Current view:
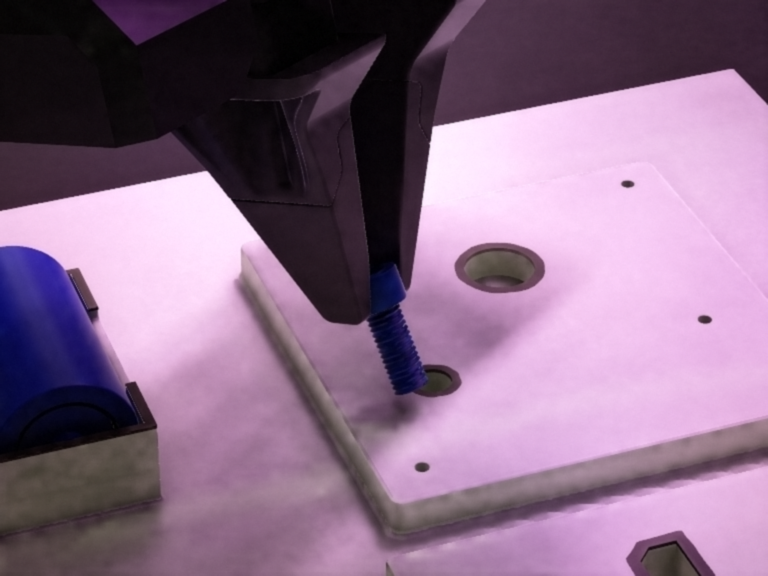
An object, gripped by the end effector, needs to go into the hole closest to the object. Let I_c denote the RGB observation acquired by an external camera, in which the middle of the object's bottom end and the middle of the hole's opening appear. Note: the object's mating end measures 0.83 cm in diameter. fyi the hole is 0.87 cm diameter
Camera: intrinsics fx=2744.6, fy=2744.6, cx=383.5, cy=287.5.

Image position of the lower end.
(411, 387)
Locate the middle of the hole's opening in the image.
(432, 380)
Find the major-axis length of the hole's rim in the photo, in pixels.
38 px
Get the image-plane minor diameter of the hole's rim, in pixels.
23 px
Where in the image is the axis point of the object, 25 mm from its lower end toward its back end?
(372, 286)
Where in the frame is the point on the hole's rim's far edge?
(432, 369)
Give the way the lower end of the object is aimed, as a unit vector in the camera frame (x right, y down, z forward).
[0.35, 0.91, 0.21]
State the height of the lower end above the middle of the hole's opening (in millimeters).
4.6 mm
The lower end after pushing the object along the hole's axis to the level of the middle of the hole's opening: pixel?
(411, 404)
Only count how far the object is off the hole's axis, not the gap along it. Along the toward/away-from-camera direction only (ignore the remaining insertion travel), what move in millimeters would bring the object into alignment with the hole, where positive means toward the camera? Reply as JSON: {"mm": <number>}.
{"mm": -9.1}
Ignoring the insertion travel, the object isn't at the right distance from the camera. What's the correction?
Move it farther from the camera.
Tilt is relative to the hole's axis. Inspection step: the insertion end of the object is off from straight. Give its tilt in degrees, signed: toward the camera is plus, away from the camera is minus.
21°
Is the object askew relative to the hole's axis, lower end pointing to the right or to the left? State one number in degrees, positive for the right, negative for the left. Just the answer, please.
21
